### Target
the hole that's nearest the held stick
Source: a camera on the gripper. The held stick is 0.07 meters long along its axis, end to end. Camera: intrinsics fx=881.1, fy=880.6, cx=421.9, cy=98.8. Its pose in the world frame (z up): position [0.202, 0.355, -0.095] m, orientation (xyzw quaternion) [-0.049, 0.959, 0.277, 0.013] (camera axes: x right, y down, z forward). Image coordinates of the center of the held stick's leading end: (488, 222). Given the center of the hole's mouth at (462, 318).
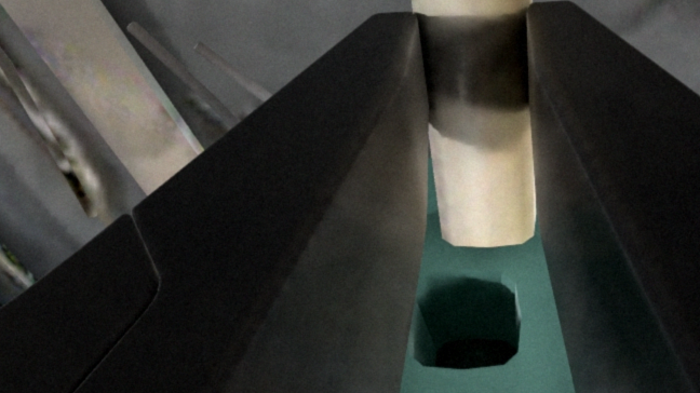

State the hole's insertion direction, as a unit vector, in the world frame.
[-0.15, 0.85, -0.51]
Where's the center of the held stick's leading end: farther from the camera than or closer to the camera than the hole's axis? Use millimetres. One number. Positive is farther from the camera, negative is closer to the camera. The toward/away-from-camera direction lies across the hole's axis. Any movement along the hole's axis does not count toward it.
+8.8
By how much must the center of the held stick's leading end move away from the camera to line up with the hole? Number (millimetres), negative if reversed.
-8.8
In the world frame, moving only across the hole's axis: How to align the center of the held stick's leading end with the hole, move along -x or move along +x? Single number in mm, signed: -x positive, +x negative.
-2.5
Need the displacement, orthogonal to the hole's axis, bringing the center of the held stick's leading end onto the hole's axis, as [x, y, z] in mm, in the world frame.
[2.5, 5.2, 8.0]
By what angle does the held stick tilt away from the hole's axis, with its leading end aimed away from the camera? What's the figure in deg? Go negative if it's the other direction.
-20
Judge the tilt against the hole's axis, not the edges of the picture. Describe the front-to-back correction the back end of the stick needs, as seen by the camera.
Leaning toward the camera
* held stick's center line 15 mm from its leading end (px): (481, 127)
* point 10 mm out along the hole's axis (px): (457, 295)
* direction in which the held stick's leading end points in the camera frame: [0.10, 0.74, 0.67]
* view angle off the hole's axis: 14°
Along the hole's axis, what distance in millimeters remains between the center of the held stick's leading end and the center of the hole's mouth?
Unclear from nearly end-on: about 3 to 14 mm. A side view would help.
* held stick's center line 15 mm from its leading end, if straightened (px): (483, 171)
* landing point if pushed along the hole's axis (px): (489, 239)
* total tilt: 20°
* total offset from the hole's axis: 9.8 mm
